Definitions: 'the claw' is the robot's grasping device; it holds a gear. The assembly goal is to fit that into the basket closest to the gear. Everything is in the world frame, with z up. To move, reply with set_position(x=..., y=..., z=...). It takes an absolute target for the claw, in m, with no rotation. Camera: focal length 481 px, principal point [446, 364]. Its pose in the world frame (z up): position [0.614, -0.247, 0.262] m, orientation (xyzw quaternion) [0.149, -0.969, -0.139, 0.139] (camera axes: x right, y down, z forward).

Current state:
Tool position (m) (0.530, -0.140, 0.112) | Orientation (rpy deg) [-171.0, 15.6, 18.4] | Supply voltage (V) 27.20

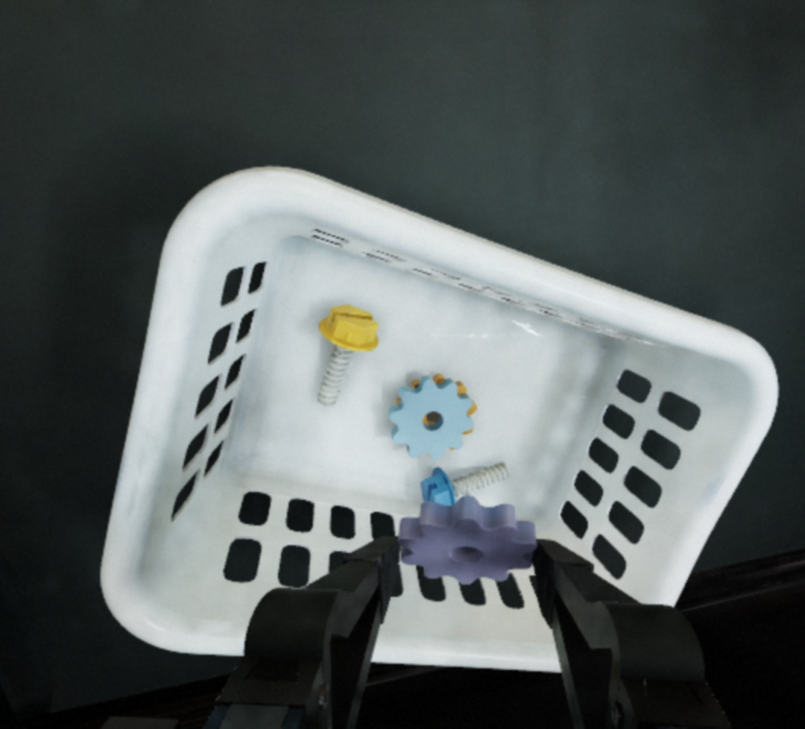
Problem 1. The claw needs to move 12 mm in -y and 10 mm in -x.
set_position(x=0.520, y=-0.152, z=0.112)
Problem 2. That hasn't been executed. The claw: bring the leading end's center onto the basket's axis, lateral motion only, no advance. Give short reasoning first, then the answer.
Now at (0.530, -0.140, 0.112)
Move by (-0.009, -0.008, 0.000)
x: 0.530 - 0.009 = 0.521
y: -0.140 - 0.008 = -0.148
z: 0.112 + 0.000 = 0.112
Final answer: set_position(x=0.521, y=-0.148, z=0.112)
